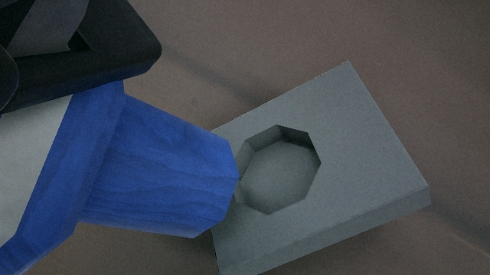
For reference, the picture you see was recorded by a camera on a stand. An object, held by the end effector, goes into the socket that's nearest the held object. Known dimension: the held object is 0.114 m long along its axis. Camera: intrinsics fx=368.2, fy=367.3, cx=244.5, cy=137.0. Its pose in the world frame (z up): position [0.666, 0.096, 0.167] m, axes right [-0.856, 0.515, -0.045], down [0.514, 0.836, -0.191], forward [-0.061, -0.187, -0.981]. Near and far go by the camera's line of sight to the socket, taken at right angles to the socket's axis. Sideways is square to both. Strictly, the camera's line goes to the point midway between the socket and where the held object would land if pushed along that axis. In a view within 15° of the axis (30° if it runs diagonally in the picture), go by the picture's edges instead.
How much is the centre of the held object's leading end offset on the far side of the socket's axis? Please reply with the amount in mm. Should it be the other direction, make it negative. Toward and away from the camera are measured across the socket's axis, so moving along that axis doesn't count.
5.6
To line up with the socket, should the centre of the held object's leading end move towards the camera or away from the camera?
towards
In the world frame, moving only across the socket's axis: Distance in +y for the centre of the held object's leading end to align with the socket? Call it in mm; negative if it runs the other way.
-1.6
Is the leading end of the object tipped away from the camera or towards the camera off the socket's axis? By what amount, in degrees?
towards, 3.8 deg
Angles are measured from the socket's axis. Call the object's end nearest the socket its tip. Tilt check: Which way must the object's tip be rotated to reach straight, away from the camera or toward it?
The tip must be rotated 3.8° away from the camera.
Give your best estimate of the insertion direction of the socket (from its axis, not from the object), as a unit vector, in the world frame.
[-0.16, 0.48, -0.86]
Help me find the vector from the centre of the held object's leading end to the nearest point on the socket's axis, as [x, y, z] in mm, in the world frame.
[-22.5, -1.6, 3.4]
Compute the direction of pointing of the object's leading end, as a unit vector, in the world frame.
[-0.42, 0.44, -0.79]
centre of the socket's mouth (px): (272, 166)
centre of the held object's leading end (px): (198, 183)
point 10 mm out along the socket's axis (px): (261, 155)
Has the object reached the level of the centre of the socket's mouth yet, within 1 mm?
no
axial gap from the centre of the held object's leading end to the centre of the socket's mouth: 18.4 mm
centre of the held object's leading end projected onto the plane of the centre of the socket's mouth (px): (223, 202)
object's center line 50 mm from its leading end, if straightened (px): (89, 102)
